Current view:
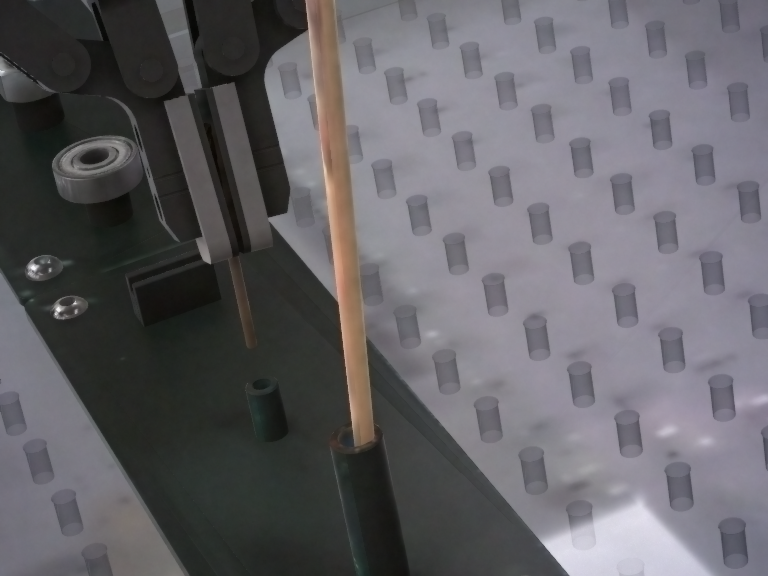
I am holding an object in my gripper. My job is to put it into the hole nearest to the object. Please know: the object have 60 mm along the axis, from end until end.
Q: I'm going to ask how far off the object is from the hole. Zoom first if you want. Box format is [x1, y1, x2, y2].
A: [130, 210, 330, 410]
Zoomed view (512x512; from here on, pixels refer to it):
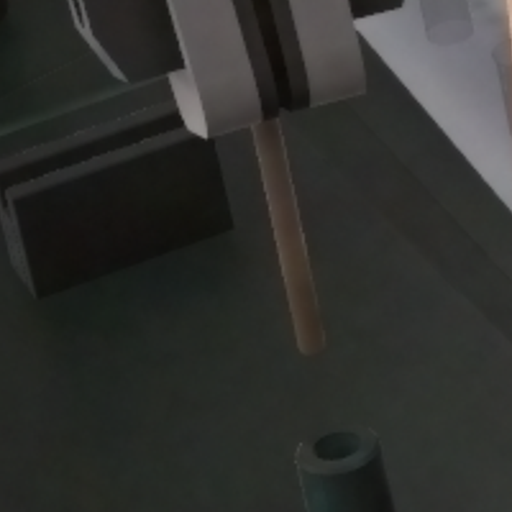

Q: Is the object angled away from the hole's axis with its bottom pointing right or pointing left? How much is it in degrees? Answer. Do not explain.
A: 0 degrees

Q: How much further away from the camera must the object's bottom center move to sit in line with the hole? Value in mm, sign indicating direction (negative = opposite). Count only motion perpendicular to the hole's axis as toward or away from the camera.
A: -1.6

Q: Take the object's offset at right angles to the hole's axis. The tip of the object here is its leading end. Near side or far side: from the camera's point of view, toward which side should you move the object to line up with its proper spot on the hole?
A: Near side

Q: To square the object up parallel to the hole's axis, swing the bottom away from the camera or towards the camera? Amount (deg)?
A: 1 degree towards

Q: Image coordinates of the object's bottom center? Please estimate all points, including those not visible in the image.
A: x=313, y=348

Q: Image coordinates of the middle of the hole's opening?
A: x=337, y=446

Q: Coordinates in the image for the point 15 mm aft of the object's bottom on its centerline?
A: x=283, y=211

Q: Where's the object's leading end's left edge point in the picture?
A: x=299, y=351

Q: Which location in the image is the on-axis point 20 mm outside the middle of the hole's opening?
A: x=296, y=264

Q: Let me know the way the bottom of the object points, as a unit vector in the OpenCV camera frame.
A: [0.15, 0.84, 0.53]

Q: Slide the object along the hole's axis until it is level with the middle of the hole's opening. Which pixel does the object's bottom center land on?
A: x=332, y=437

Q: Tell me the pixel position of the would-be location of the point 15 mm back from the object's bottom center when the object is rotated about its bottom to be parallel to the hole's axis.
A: x=282, y=210
